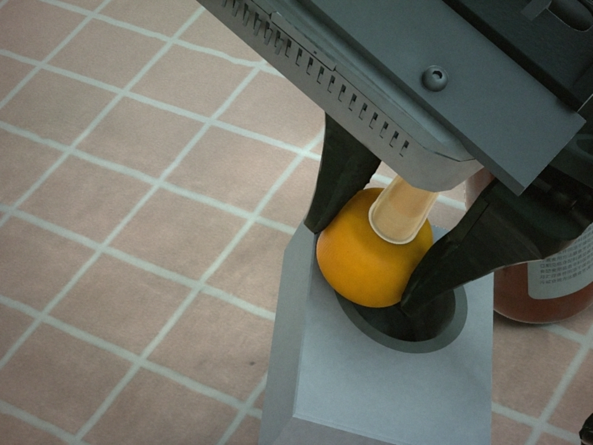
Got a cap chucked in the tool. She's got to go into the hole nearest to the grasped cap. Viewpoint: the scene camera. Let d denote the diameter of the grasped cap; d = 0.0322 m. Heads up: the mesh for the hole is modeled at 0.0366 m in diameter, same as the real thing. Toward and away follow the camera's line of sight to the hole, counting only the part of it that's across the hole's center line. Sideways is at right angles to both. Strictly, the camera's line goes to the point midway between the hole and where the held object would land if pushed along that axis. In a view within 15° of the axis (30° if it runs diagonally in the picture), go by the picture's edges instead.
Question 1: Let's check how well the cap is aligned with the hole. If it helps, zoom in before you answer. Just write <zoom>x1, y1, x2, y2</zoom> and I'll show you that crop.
<zoom>253, 90, 593, 430</zoom>
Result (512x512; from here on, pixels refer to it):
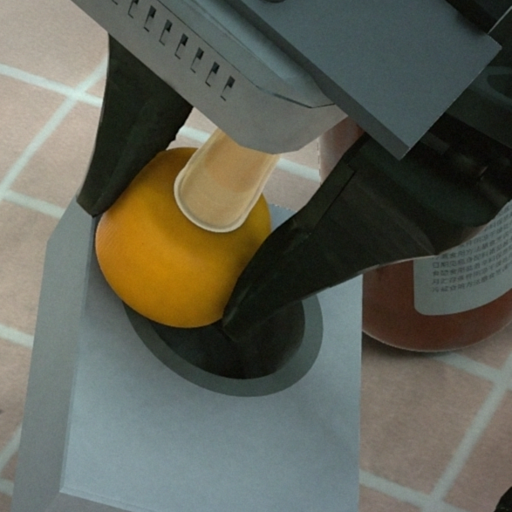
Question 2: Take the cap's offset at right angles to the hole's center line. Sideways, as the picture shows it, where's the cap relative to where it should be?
Too far left
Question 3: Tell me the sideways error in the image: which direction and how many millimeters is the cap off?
Left, 13.6 mm
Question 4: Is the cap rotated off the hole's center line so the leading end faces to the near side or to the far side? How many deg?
0°
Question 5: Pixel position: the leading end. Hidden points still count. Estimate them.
(168, 259)
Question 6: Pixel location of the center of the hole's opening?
(222, 300)
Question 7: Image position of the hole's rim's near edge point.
(182, 358)
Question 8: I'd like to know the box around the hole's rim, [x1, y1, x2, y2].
[138, 225, 305, 379]
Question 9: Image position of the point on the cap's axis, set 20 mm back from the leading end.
(207, 206)
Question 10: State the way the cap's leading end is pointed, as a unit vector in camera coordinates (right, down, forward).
[-0.35, 0.55, 0.76]
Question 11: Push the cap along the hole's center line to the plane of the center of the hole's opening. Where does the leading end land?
(166, 262)
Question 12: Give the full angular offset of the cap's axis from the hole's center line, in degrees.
1
